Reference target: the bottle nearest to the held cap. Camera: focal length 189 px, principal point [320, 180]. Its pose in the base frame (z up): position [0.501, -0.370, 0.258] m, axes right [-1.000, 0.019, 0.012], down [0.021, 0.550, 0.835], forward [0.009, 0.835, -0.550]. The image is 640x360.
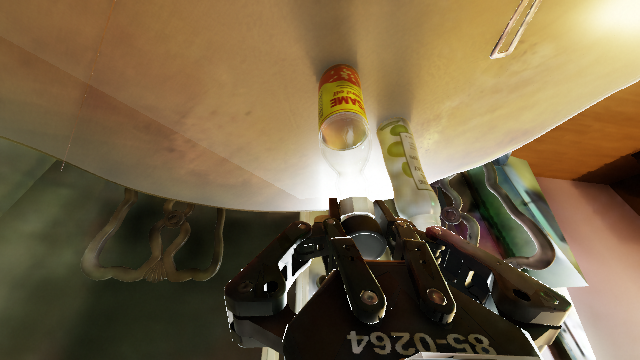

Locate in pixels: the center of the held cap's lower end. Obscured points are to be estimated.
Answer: [357, 231]

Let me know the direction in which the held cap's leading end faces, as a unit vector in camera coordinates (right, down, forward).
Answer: [-0.01, -0.49, 0.87]

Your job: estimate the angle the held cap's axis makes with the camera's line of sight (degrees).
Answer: 46

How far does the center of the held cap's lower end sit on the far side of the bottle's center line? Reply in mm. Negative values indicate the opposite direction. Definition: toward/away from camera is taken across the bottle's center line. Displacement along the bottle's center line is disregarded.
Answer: 0.1

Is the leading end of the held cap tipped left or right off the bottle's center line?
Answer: left

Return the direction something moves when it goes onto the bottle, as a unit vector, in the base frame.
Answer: [0.00, 0.00, -1.00]

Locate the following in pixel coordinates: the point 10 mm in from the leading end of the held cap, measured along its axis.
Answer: [360, 241]

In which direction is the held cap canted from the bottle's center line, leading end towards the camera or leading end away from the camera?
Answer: away

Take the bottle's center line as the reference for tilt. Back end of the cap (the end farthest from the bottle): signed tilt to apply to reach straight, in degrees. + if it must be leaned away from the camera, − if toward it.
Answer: 27°

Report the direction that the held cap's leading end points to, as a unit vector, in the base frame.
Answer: [0.00, 0.46, -0.89]

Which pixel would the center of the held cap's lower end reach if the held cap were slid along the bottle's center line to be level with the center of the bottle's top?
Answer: [356, 219]

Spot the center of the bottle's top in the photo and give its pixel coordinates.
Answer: [356, 219]

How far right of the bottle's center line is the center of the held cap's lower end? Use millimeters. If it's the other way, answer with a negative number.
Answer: -0.3

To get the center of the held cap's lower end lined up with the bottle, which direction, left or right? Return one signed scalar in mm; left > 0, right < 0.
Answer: -0.3

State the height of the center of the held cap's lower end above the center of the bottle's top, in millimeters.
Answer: 10.1

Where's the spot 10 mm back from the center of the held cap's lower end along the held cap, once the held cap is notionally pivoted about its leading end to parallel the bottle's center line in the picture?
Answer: [359, 244]

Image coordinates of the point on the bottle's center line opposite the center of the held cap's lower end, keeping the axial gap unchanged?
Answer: [358, 231]

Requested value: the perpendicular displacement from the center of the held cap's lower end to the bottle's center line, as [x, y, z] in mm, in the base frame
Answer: [-0.3, -0.1, 0.0]

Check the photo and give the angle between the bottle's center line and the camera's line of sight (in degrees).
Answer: 69
